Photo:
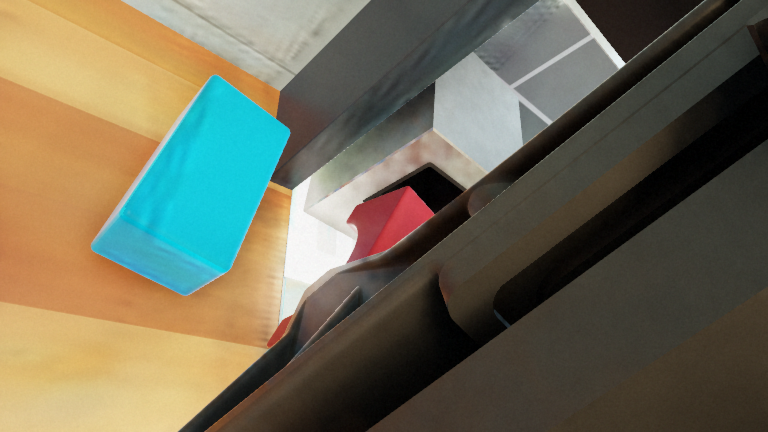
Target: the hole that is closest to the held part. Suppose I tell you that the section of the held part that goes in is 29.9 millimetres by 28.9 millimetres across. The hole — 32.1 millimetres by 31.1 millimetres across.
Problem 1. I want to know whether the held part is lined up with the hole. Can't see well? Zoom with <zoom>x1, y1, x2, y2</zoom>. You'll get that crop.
<zoom>270, 80, 550, 360</zoom>
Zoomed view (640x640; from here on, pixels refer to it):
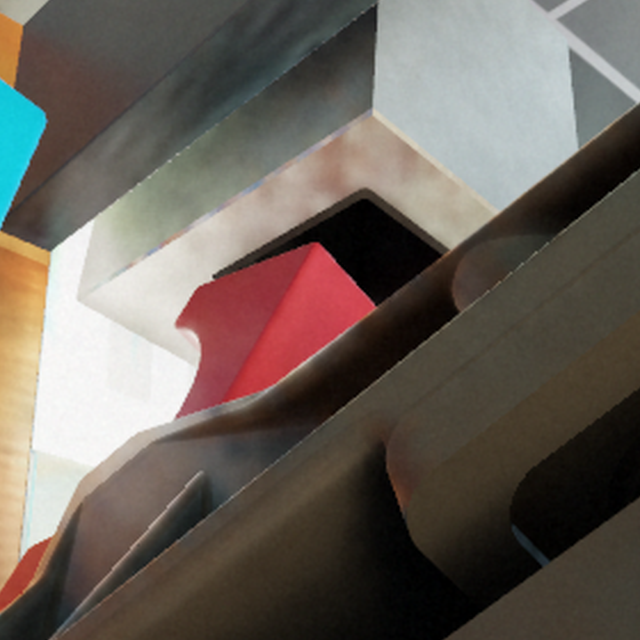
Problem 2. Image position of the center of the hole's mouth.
[360, 287]
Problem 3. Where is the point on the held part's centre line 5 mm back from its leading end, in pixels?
[302, 351]
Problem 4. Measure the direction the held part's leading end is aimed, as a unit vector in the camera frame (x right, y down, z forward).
[0.41, -0.71, 0.57]
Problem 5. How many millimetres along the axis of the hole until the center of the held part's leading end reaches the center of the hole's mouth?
10 mm
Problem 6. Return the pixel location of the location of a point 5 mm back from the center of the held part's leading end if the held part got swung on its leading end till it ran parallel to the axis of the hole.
[313, 355]
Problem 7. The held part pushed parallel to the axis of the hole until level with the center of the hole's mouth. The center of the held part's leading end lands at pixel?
[319, 277]
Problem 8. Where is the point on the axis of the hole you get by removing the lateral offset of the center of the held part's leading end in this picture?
[357, 338]
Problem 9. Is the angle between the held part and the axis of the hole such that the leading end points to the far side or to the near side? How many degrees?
Far side, 4 degrees
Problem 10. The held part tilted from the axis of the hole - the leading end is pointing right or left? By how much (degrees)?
Right, 19 degrees
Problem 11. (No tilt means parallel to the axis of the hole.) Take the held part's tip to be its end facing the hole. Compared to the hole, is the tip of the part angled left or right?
Right.
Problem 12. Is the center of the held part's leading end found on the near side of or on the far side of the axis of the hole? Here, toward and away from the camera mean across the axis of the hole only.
Near side
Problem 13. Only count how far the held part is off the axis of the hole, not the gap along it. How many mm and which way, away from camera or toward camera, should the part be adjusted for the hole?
2 mm away from the camera.
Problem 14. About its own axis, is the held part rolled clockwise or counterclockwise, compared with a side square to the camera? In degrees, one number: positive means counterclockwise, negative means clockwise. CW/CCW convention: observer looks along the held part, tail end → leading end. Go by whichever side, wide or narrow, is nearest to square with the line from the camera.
-30
